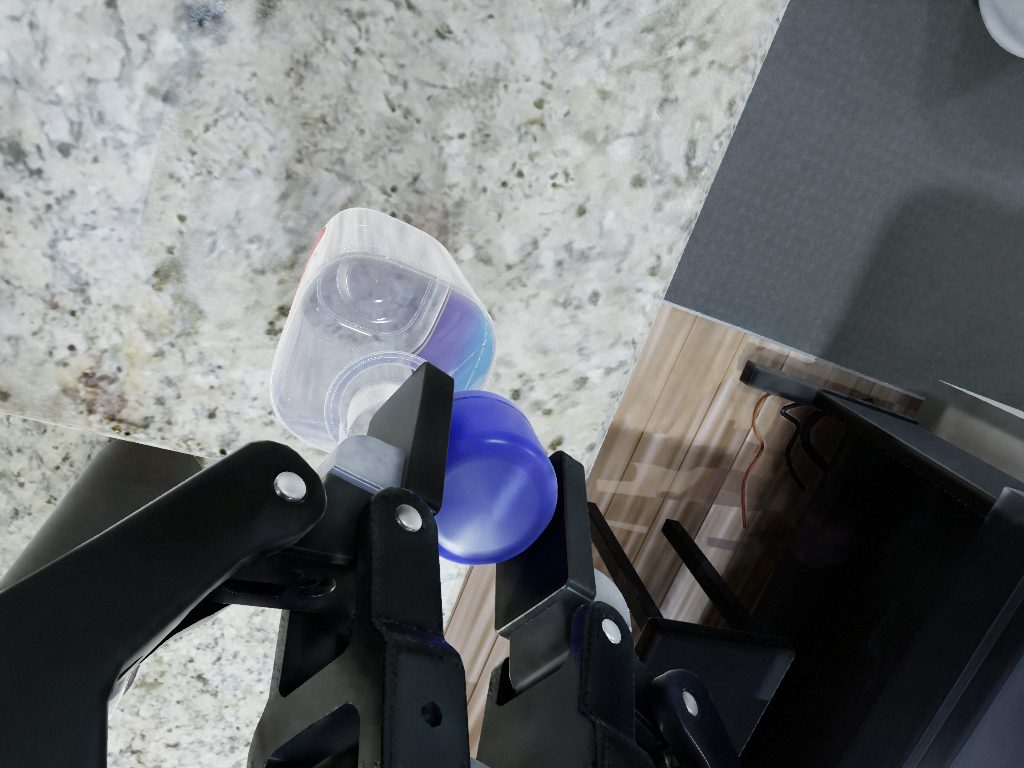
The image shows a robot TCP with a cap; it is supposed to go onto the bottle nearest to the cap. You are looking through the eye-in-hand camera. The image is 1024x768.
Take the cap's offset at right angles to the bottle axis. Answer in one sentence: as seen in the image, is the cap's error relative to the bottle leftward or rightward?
Its error is rightward.
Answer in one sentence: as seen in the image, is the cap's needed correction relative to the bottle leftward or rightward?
Its needed correction is leftward.
